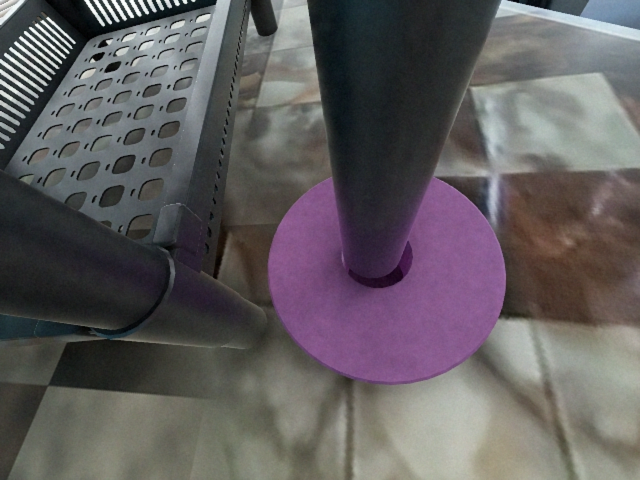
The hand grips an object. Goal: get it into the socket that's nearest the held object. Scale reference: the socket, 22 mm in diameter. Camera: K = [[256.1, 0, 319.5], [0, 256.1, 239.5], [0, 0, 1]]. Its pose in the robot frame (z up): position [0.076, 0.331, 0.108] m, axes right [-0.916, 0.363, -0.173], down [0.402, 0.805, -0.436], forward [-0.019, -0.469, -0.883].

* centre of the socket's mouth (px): (376, 254)
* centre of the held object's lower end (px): (371, 250)
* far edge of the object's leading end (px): (372, 225)
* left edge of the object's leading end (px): (342, 249)
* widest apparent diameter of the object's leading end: 58 px
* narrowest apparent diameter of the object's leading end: 52 px
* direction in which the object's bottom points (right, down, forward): [0.13, 0.44, 0.89]
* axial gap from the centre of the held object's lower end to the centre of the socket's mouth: 3 mm
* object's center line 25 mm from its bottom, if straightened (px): (371, 205)
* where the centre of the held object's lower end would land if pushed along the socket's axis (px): (371, 254)

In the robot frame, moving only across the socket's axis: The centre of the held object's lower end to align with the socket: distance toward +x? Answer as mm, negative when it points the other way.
-2

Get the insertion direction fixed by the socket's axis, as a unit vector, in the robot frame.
[0.00, 0.00, -1.00]

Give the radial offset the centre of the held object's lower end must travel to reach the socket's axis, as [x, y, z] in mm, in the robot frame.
[-1.5, 0.4, 0.0]

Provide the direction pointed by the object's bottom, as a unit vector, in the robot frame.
[0.04, -0.02, -1.00]

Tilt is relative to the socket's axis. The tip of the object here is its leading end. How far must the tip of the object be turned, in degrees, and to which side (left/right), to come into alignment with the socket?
2 degrees, right

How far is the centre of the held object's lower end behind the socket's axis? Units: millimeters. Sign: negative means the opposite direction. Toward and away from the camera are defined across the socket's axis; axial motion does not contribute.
0

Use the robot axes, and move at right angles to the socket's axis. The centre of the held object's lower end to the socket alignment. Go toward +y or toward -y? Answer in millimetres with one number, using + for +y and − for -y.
0
